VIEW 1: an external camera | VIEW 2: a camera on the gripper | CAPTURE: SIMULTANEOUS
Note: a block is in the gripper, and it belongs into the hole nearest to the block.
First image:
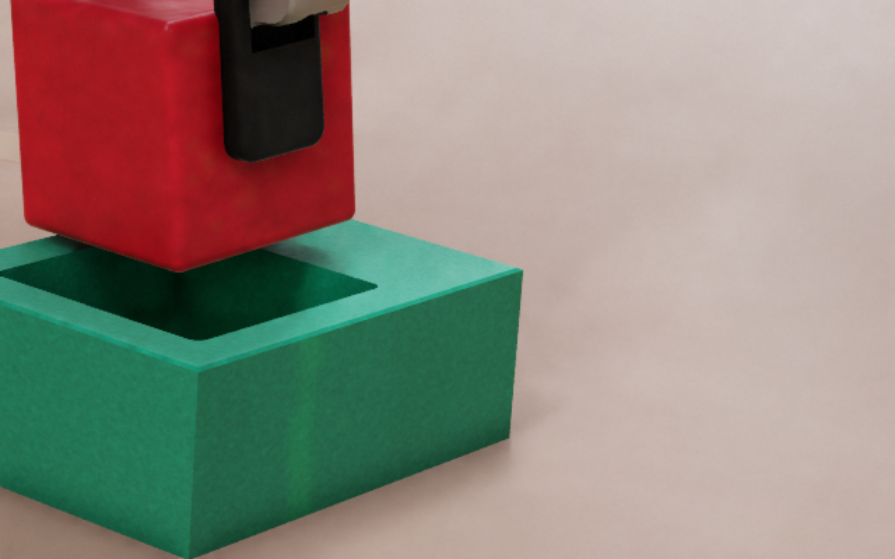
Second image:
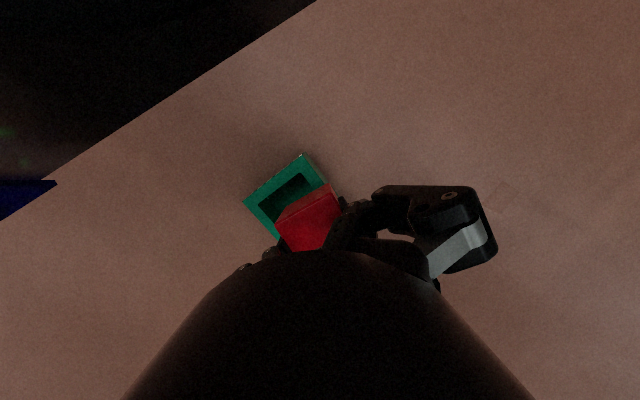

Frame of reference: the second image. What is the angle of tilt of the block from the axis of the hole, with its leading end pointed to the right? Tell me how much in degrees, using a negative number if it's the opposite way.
+0.8
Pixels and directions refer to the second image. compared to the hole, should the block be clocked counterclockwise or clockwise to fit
counterclockwise
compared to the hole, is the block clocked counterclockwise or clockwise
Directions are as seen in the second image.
clockwise
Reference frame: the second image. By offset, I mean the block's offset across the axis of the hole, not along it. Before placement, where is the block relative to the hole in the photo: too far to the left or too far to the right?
It's too far to the right.
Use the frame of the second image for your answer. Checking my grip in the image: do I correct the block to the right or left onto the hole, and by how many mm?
Left, 23.6 mm
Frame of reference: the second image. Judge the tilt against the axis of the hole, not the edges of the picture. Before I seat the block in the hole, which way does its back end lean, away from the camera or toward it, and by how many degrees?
Toward the camera, by 5.2 degrees.
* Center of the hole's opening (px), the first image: (188, 279)
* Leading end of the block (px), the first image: (190, 223)
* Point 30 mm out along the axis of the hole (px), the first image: (196, 131)
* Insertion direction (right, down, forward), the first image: [-0.07, 0.95, 0.29]
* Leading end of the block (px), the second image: (319, 215)
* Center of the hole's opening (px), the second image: (295, 209)
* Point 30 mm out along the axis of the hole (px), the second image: (291, 222)
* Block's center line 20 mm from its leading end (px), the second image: (319, 222)
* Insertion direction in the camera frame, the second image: [0.01, -0.32, 0.95]
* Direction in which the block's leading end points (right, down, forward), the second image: [0.01, -0.23, 0.97]
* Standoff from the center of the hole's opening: 0.0044 m
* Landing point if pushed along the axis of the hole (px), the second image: (319, 213)
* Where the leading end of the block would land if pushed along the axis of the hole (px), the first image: (189, 244)
